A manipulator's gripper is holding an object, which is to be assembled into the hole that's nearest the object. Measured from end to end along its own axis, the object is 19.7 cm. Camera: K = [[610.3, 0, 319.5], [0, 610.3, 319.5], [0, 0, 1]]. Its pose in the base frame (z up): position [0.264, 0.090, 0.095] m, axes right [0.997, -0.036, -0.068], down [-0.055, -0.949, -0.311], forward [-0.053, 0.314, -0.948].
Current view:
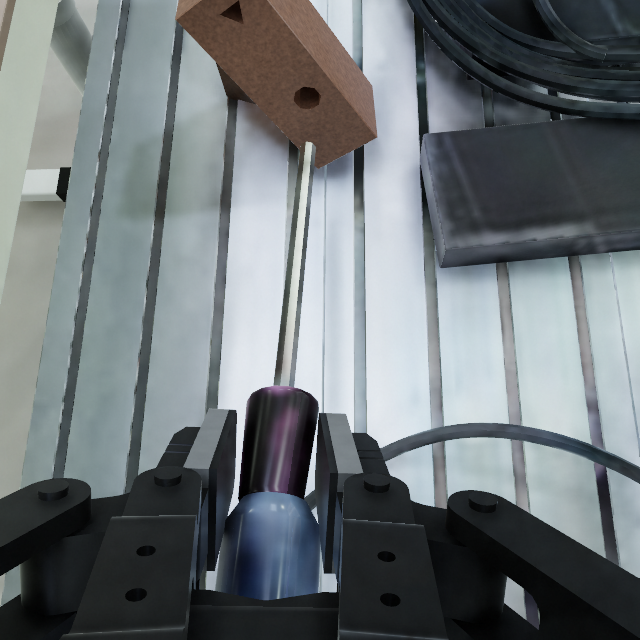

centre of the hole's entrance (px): [307, 98]
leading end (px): [307, 148]
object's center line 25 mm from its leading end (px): [303, 197]
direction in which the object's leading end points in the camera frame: [0.05, -0.82, 0.57]
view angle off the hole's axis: 37.6°

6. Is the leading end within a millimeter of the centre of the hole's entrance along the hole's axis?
no
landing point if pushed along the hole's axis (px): [307, 97]

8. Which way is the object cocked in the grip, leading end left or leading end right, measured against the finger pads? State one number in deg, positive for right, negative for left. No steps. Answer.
2.8

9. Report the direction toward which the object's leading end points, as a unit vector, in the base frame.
[0.07, 0.96, -0.28]

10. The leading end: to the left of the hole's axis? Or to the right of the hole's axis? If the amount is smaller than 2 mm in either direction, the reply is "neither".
neither

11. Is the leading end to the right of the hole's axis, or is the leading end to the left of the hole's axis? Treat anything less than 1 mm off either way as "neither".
neither

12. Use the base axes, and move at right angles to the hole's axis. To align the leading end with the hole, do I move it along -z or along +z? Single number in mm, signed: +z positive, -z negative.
-0.4

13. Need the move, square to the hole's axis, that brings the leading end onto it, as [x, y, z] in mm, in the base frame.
[-0.1, -0.1, -0.4]

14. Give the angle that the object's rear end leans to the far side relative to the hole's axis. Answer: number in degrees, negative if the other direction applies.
-2.0

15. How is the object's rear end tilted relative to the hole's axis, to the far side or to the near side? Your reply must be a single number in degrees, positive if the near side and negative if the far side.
2.0
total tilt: 4.6°
